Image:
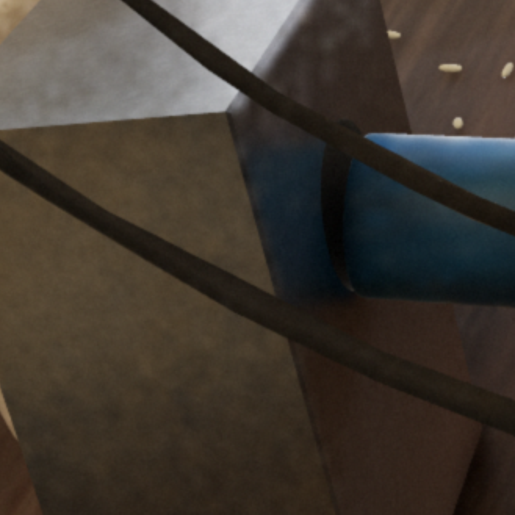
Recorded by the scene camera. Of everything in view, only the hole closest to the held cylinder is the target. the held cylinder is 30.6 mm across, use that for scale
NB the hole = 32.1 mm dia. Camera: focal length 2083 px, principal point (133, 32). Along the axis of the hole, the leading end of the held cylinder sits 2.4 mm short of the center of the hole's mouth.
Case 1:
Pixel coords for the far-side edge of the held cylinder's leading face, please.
(385, 213)
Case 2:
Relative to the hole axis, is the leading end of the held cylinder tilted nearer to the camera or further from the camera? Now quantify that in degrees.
4° nearer
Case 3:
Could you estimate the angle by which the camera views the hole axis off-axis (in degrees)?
71
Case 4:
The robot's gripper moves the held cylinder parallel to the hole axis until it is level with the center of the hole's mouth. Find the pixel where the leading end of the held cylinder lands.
(351, 215)
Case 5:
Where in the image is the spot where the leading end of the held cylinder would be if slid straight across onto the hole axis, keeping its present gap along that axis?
(362, 203)
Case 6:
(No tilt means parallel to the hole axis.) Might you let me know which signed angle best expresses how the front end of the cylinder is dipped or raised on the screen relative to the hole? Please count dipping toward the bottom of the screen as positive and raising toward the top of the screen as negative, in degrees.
-7°
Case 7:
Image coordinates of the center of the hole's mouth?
(350, 204)
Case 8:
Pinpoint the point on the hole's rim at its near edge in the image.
(320, 205)
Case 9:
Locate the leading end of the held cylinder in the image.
(364, 215)
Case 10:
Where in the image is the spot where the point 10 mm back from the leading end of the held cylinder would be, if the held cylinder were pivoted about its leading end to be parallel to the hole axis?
(415, 212)
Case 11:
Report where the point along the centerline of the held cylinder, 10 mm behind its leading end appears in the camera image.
(416, 218)
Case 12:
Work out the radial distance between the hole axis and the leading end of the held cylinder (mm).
2
